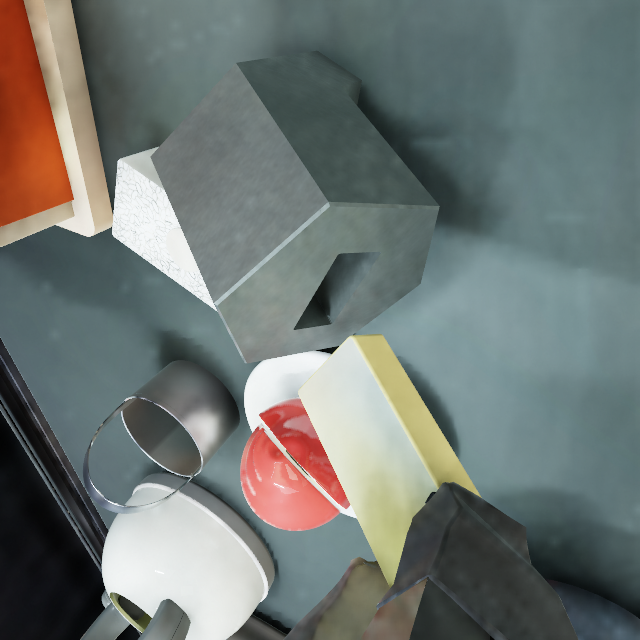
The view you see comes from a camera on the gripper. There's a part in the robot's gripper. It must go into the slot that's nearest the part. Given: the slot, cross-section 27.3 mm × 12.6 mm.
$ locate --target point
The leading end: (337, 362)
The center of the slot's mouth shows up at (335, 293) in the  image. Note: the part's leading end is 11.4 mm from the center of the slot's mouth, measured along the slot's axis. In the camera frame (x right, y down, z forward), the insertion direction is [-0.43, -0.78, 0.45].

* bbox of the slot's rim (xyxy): [292, 251, 381, 330]
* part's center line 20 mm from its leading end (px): (375, 433)
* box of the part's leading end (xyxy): [295, 331, 381, 391]
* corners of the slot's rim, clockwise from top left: (338, 253), (381, 251), (332, 324), (292, 330)
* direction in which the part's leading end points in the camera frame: [-0.43, -0.79, 0.44]
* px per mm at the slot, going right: 4.2
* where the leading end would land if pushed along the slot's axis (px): (317, 326)
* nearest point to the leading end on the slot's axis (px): (357, 330)
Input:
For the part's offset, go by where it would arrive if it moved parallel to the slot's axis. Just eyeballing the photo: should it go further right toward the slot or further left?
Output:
It should go further right.
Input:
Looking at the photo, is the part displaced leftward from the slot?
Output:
Yes
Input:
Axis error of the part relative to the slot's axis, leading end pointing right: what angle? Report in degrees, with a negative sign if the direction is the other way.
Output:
1
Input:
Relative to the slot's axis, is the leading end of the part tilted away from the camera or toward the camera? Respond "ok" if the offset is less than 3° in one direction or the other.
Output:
ok
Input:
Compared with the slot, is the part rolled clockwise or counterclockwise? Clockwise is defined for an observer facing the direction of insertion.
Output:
clockwise
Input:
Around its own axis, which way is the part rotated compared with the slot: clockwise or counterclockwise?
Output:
clockwise
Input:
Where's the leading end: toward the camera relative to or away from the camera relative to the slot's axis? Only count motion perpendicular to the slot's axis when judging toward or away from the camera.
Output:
away
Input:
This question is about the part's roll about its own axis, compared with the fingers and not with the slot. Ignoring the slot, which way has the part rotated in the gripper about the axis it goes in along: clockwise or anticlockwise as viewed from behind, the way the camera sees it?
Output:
clockwise
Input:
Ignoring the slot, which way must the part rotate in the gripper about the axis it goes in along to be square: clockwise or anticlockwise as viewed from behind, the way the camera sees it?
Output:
anticlockwise
